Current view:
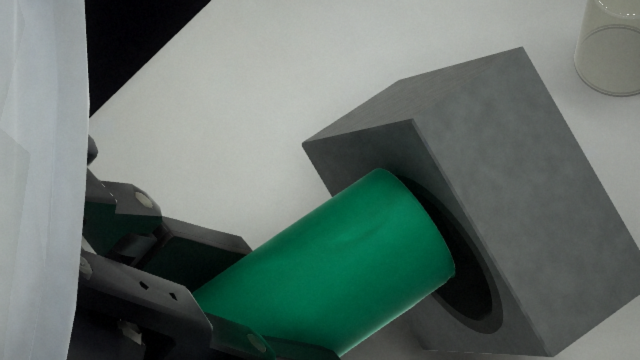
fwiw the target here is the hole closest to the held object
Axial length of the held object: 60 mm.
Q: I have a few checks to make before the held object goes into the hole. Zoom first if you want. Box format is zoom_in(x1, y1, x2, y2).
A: zoom_in(220, 40, 540, 360)
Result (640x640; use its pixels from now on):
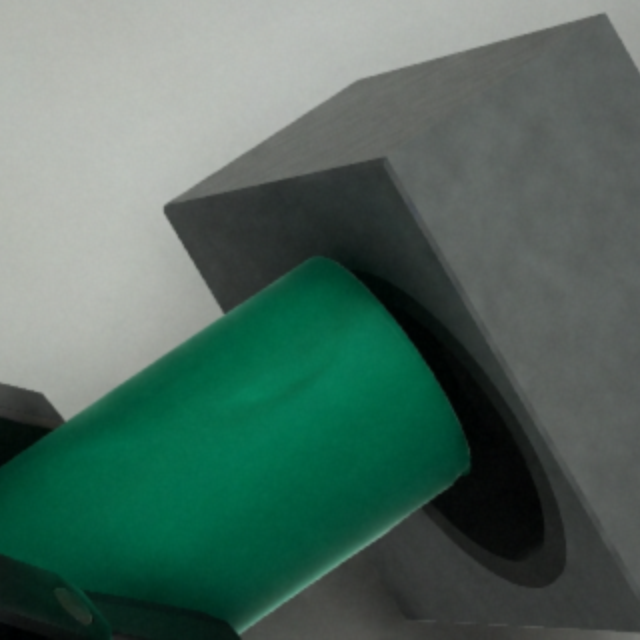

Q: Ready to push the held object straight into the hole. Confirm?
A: No. Tilt the held object's tail end 8 degrees towards the camera, pivoting on its leading end. Move the held object 9 mm down in the image and 6 mm away from the camera. Then guide it straight in.
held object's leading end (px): x=394, y=364
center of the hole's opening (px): x=441, y=430
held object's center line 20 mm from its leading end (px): x=251, y=461
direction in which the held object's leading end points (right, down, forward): [0.81, -0.55, 0.19]
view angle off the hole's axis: 70 degrees
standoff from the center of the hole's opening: 2 mm
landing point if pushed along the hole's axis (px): x=410, y=353
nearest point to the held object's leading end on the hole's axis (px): x=426, y=441
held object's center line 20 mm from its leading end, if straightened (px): x=256, y=457
